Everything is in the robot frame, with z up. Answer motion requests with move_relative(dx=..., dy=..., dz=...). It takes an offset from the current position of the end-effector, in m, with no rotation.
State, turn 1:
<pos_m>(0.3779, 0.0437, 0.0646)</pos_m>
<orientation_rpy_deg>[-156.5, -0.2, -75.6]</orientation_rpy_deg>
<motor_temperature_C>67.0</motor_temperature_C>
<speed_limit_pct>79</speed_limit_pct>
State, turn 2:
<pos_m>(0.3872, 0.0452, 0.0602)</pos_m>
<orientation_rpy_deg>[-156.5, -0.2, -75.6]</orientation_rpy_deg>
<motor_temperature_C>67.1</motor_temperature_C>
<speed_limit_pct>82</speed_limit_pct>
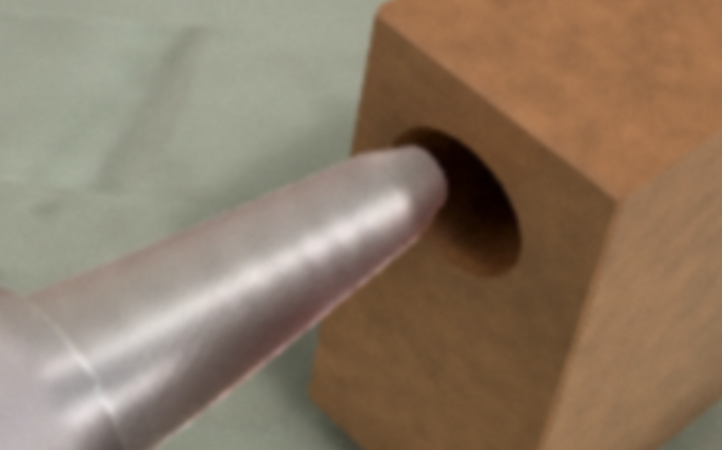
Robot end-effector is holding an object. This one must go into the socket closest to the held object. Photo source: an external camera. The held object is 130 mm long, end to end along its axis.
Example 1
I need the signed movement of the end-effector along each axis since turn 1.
(0.0093, 0.0015, -0.0044)

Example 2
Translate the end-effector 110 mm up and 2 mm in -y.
move_relative(dx=0.0000, dy=-0.0020, dz=0.1100)
